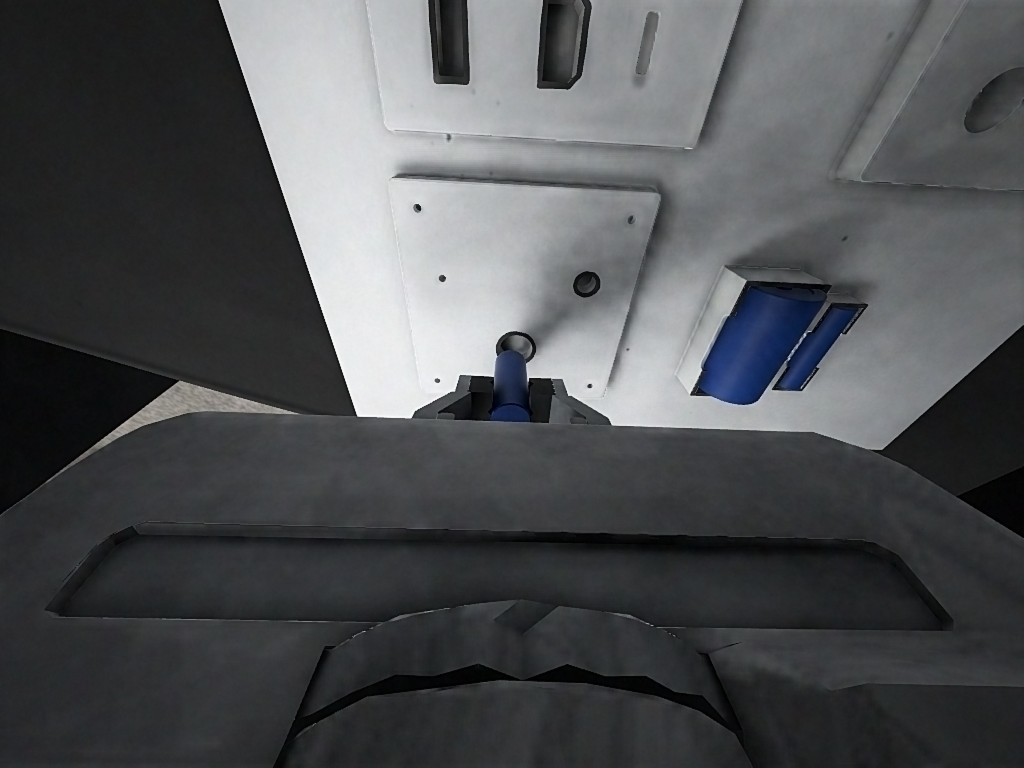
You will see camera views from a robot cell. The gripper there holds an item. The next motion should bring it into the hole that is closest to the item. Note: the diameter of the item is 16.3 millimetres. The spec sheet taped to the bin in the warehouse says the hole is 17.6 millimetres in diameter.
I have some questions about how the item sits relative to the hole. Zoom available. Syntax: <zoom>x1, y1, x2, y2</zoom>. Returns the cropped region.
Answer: <zoom>430, 320, 590, 480</zoom>
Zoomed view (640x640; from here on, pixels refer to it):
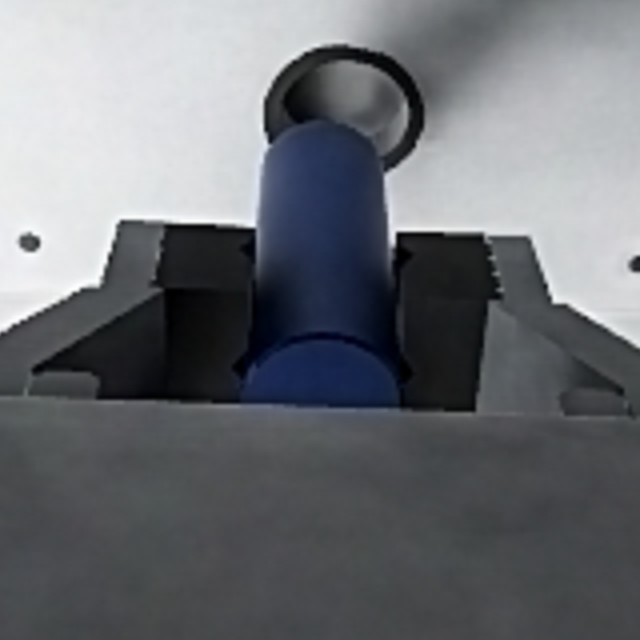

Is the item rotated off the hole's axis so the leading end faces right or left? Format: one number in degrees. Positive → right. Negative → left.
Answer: 0
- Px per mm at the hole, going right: 7.3
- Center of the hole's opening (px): (344, 118)

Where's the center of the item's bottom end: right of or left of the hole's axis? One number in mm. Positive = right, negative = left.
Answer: -3

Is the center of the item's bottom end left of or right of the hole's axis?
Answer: Left
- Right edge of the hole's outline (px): (409, 117)

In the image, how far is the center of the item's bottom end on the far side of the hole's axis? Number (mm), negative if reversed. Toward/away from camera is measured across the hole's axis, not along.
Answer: 3
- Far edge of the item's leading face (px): (323, 228)
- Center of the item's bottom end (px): (322, 174)
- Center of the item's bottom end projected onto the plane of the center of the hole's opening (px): (322, 136)

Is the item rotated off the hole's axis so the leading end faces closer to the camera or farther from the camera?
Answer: Farther

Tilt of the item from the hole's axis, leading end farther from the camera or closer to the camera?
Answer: Farther
